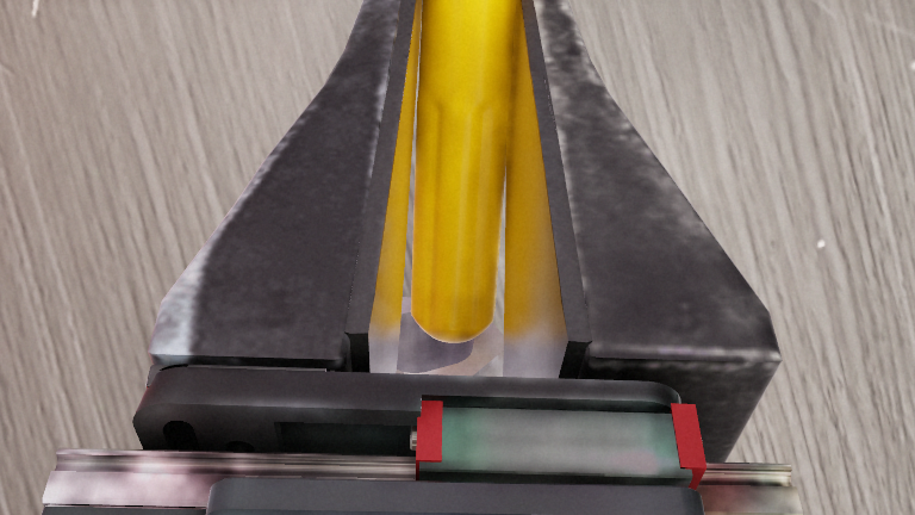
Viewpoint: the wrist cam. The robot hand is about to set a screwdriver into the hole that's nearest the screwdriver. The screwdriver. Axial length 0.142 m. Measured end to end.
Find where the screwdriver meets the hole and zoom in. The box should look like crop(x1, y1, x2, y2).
crop(190, 40, 620, 470)
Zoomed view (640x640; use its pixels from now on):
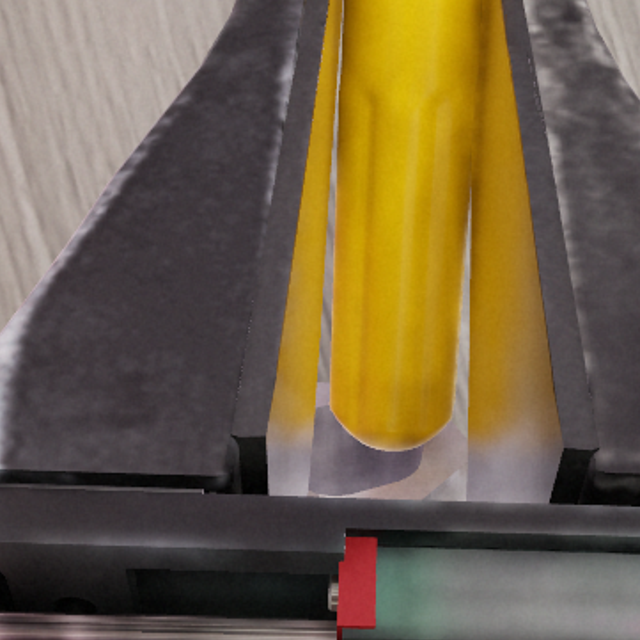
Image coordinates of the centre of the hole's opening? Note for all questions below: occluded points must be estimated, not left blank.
(345, 445)
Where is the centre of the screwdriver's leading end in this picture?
(390, 442)
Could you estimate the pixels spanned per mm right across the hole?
7.5
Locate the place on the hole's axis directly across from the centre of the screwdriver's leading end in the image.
(344, 428)
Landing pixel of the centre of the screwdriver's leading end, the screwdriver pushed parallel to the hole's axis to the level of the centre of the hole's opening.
(391, 459)
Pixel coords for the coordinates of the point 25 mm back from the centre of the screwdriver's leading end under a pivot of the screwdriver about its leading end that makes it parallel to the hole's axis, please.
(386, 271)
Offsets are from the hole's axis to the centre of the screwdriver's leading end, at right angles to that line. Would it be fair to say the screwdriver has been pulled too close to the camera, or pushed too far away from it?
pulled
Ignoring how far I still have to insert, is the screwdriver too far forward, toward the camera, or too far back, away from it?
It's too far forward.
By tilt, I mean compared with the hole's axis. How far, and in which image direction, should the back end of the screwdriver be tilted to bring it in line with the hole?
4° to the left
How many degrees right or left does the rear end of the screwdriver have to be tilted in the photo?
4° left.
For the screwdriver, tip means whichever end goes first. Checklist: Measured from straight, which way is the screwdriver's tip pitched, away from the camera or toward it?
The tip is pitched 4° toward the camera.
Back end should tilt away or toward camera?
toward
